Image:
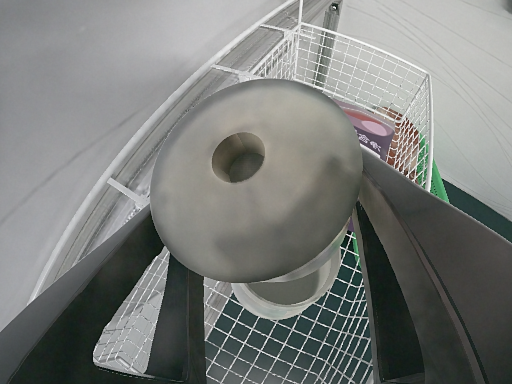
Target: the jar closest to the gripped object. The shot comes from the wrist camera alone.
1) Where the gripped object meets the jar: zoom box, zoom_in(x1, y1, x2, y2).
zoom_in(170, 50, 480, 360)
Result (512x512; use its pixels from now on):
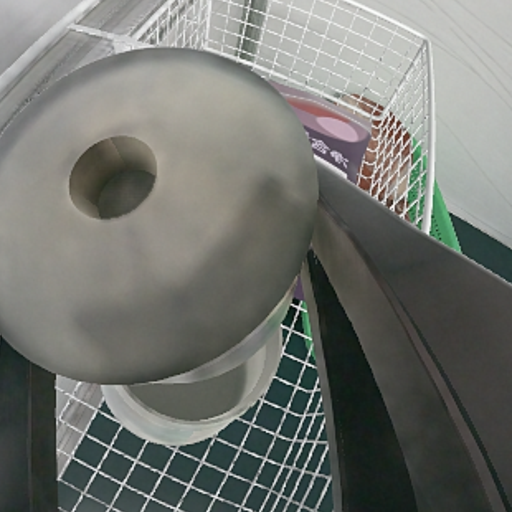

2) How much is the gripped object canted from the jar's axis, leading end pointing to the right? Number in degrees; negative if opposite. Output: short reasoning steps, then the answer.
Leading end at [175, 260]
30 mm back along its center line: [127, 196]
If it were straight, that would be at [187, 176]
The difference has a component of 51.2 px to the left
At about 7.12 px/mm, that's 51.2 / 7.12 = 7.2 mm
Its top leans asin(7.2 / 30) = 14° that way, so its leading end points to the right
Answer: 14

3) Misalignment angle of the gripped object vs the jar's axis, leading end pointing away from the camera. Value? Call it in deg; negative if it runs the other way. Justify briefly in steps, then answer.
Leading end at [175, 260]
30 mm back along its center line: [127, 196]
If it were straight, that would be at [187, 176]
The difference has a component of 30.0 px nearer to the camera
At about 6.11 px/mm, that's 30.0 / 6.11 = 4.9 mm
Its top leans asin(4.9 / 30) = 9° that way, so its leading end points further from the camera
Answer: 9

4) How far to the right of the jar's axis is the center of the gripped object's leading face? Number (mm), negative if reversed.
-9.5

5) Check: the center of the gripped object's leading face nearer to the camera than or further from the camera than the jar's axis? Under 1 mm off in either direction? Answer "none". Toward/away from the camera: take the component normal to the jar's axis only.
Further

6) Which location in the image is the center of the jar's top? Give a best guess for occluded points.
[196, 335]

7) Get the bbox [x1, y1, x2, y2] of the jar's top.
[106, 252, 283, 424]

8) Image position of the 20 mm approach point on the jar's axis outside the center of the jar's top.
[207, 314]

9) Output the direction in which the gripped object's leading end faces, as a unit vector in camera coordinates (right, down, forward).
[0.30, 0.35, 0.89]

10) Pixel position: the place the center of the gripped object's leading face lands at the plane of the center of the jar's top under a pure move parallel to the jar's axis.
[170, 296]
